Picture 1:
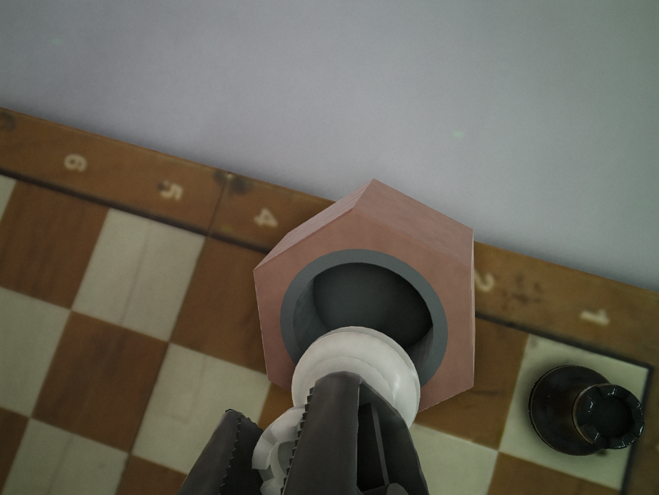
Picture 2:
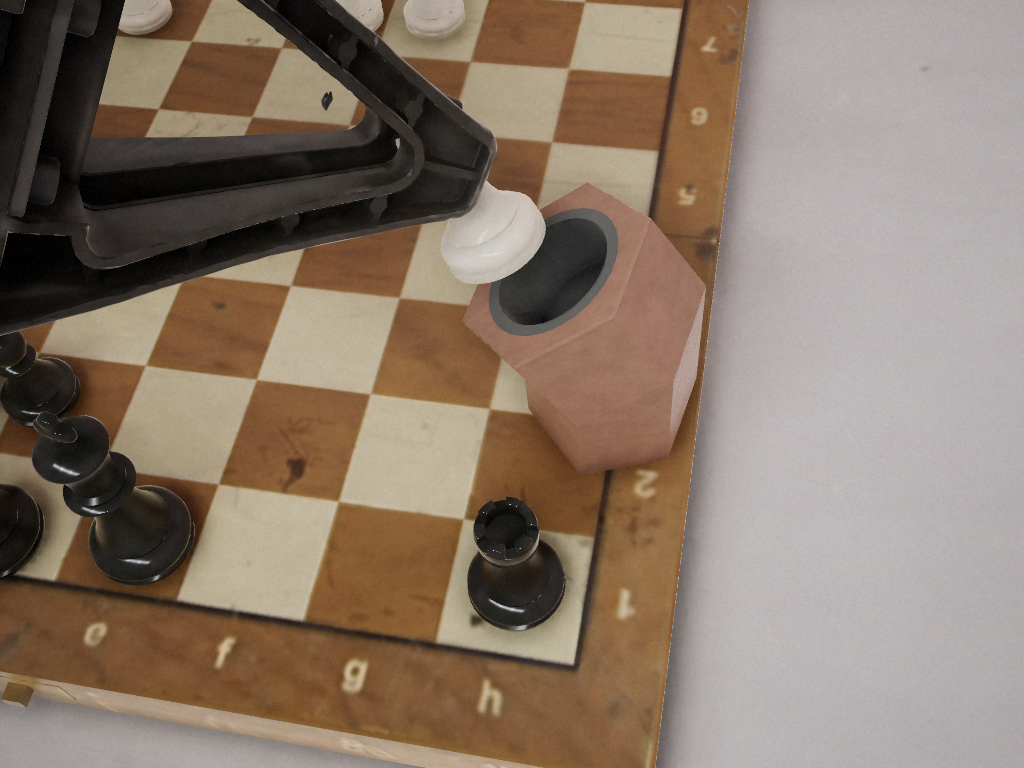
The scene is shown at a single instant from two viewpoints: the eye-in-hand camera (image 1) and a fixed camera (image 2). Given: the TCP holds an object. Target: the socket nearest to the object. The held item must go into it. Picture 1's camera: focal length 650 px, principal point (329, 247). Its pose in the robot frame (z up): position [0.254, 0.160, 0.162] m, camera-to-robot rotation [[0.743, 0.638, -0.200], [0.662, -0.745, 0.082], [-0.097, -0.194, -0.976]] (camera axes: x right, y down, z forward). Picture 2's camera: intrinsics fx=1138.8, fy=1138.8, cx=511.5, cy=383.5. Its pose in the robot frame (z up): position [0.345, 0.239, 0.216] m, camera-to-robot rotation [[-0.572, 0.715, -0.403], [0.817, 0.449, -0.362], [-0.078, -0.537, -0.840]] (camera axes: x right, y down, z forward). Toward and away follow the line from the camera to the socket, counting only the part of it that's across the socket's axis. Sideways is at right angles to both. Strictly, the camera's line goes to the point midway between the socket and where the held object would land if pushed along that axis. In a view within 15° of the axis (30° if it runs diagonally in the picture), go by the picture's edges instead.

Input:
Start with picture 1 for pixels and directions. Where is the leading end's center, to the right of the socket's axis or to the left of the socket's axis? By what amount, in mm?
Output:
2.6 mm right
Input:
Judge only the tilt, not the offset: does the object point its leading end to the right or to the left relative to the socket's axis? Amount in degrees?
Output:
7° right
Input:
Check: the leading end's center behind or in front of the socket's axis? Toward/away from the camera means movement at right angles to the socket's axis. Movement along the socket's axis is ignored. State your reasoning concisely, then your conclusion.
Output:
Picture 1: leading end at (359, 385), socket at (361, 329)
Picture 2: leading end at (498, 246), socket at (551, 270)
Let g be the gap along the axis, d the offset away from picture 1's camera, and s the offset to the right in picture 1
s ≈ 2.6 mm
In picture 1 it looks 7.6 mm out along the axis: 0.47 g + 0.88 d - 0.02 s = 7.6
In picture 2 it looks 9.2 mm out along the axis: 0.79 g + 0.44 d - 0.42 s = 9.2
Solving: g = 11.7 mm, d = 2.5 mm
=> Behind
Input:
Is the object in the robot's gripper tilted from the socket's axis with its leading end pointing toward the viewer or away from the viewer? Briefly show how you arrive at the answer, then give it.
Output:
Leading end at (359, 385)
10 mm back along its center line: (340, 412)
If it were straight, that would be at (345, 424)
The difference has a component of 8.6 px toward the viewer
At about 6.39 px/mm, that's 8.6 / 6.39 = 1.3 mm
Its back end leans asin(1.3 / 10) = 7° that way, so its leading end points away from the viewer
=> Away
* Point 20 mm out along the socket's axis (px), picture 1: (335, 395)
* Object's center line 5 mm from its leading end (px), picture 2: (485, 225)
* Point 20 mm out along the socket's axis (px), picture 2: (485, 201)
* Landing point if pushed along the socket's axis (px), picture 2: (536, 285)
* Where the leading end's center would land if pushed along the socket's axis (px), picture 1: (372, 348)
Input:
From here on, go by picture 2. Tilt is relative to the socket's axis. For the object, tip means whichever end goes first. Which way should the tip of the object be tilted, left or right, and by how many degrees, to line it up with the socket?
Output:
Right, 11 degrees
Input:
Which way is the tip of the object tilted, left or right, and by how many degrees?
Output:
Left, 11 degrees
